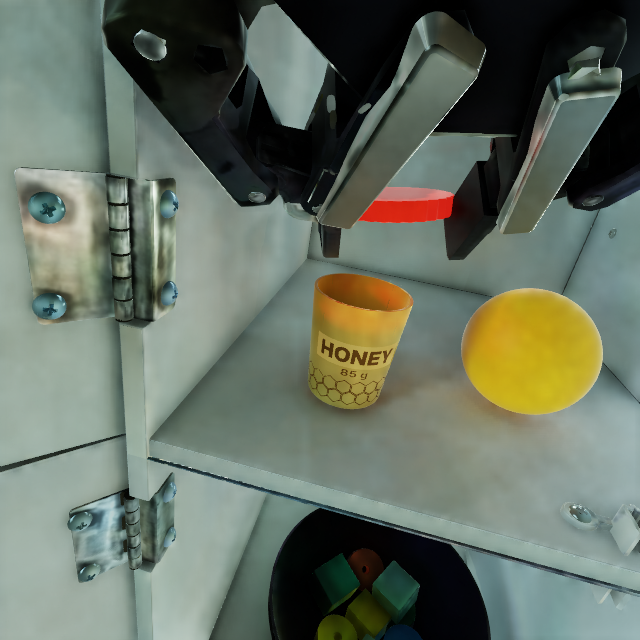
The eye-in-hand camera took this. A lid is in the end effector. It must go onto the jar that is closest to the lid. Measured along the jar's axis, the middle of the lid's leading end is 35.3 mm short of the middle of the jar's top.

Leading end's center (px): (390, 212)
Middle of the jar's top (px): (363, 290)
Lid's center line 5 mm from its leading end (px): (391, 199)
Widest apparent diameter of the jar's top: 101 px
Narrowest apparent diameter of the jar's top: 34 px
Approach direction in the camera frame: [-0.15, 0.89, 0.42]
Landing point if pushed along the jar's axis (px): (372, 289)
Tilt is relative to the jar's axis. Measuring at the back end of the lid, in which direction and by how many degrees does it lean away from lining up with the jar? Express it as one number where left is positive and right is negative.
+9°
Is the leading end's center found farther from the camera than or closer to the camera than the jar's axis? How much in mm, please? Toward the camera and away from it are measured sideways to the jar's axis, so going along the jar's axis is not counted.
Farther, 4 mm
